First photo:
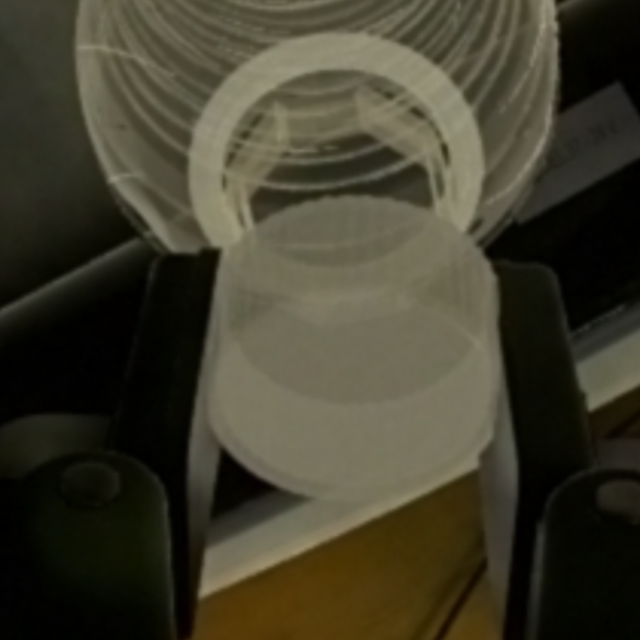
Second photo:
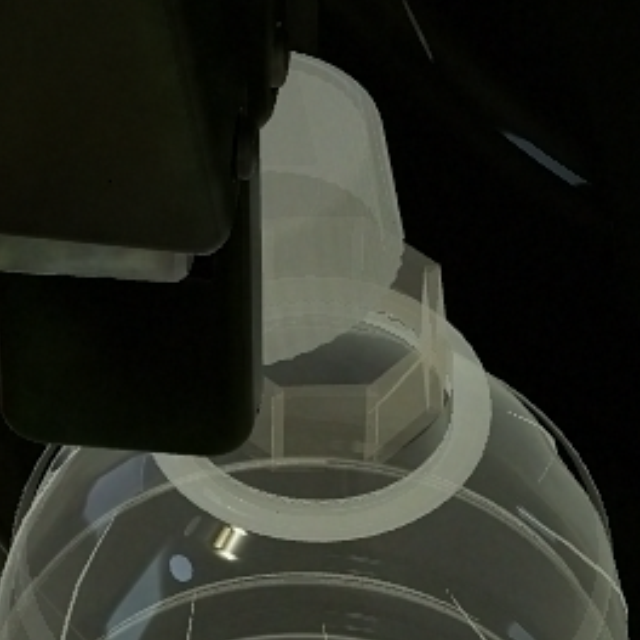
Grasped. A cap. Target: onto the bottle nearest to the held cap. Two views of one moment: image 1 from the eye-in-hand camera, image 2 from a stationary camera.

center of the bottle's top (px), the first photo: (343, 226)
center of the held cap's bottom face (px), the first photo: (355, 311)
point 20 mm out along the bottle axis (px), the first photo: (359, 327)
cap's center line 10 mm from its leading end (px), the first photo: (354, 378)
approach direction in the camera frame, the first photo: [-0.07, -0.27, 0.96]
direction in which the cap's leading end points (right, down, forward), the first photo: [0.01, -0.43, 0.90]
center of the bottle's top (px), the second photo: (319, 304)
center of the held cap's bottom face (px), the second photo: (240, 262)
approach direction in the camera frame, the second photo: [-0.03, 0.69, 0.73]
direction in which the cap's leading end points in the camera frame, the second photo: [0.13, 0.75, 0.65]
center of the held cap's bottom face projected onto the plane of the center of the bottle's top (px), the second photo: (240, 302)
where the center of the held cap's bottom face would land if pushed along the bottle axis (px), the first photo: (351, 287)
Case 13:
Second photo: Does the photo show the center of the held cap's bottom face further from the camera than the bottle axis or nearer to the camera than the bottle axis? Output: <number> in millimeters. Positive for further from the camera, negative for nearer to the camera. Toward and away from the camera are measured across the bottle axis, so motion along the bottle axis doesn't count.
0.1
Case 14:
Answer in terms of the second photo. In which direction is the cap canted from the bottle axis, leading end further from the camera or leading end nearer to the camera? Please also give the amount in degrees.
nearer, 6°
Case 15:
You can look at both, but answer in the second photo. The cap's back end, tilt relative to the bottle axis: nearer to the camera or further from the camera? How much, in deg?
further, 6°
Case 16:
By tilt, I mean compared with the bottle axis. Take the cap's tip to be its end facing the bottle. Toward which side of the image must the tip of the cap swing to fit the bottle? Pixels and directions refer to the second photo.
Left
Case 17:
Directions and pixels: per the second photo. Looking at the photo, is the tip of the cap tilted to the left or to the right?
To the right.
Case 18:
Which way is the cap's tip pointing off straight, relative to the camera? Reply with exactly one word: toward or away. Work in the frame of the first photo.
toward
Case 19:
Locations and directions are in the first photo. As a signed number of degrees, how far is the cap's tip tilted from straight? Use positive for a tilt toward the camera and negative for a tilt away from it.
+9°
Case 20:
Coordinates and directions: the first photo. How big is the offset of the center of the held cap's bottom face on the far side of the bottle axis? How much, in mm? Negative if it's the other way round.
7.1
